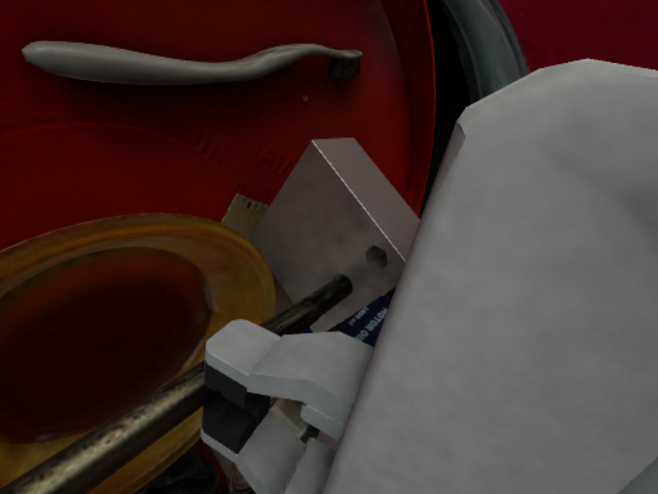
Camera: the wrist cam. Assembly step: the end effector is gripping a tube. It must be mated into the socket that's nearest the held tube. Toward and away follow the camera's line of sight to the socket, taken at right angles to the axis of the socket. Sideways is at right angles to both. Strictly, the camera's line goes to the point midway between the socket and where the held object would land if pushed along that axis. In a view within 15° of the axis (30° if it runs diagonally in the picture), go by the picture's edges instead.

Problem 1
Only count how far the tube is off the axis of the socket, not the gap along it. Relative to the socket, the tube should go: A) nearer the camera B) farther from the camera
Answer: B
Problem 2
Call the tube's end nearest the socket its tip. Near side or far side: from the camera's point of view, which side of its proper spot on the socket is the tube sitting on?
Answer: Near side
